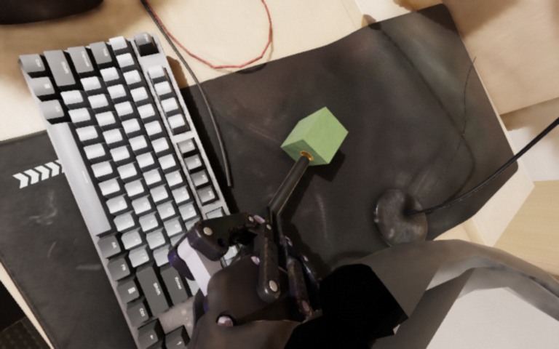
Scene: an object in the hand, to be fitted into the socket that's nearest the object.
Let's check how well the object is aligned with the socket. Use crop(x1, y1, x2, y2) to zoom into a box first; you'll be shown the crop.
crop(250, 130, 350, 230)
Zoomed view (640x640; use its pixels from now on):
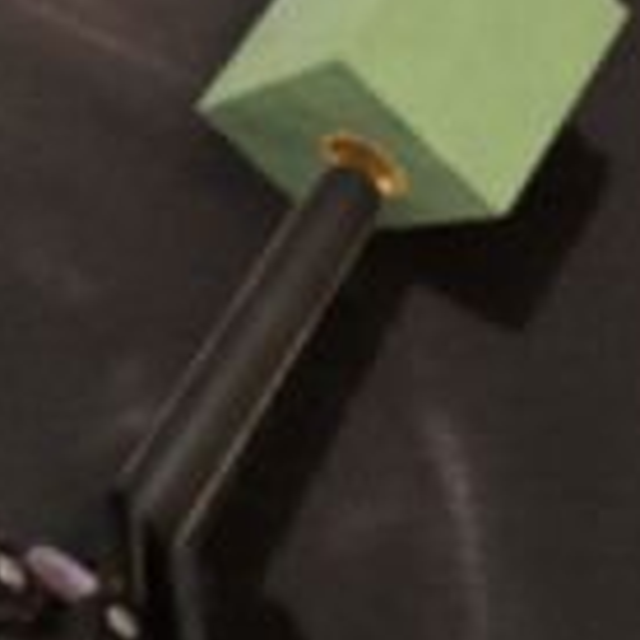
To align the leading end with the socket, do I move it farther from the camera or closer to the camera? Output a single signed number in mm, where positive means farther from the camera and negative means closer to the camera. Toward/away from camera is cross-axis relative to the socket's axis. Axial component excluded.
-4
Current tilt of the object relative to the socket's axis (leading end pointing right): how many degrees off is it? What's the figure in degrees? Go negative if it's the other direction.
-1.1
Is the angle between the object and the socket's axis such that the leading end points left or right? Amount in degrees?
Left, 1.1 deg
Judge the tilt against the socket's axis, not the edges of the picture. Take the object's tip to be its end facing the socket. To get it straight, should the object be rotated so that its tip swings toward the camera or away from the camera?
Toward the camera
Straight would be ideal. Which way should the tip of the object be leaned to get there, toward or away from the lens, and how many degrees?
Toward the lens, 9.0°
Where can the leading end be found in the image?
(354, 185)
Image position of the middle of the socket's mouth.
(364, 164)
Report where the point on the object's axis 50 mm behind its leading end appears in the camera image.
(232, 378)
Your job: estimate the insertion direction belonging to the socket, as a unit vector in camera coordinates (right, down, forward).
[0.55, -0.79, 0.26]
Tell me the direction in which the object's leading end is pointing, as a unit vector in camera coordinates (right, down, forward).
[0.51, -0.75, 0.41]
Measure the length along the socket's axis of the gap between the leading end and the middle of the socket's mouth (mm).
3 mm
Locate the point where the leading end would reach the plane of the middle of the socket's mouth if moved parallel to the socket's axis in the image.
(363, 172)
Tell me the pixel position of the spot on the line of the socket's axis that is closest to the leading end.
(356, 177)
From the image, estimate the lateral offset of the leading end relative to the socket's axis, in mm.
4 mm
